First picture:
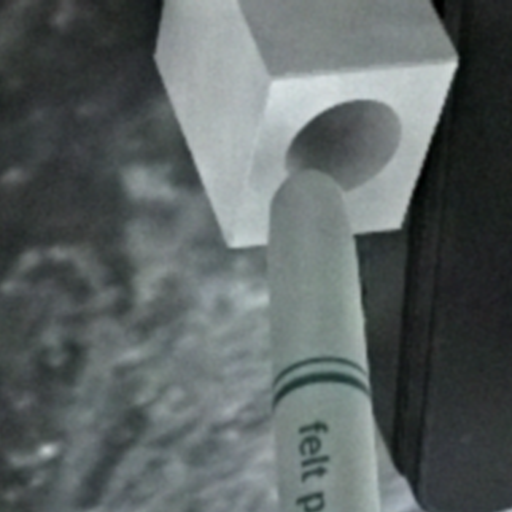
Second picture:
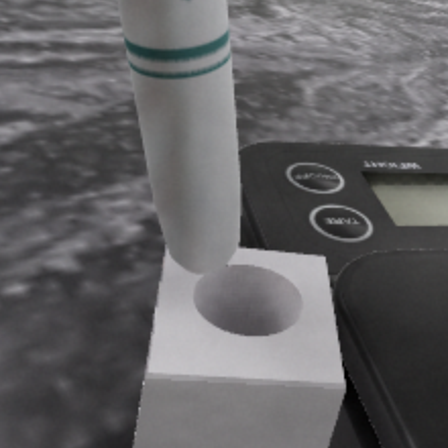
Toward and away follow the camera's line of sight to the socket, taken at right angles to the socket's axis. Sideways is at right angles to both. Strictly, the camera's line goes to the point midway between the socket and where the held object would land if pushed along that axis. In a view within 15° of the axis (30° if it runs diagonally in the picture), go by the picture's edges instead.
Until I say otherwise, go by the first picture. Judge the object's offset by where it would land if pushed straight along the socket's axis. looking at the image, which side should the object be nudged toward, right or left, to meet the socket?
right
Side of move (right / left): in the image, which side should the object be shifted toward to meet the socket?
Right
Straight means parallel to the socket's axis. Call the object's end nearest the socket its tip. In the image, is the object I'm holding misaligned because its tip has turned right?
Yes
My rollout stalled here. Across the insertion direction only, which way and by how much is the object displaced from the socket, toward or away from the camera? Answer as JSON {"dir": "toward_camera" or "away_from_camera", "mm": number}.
{"dir": "toward_camera", "mm": 3}
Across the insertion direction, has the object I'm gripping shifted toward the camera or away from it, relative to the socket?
It has shifted toward the camera.
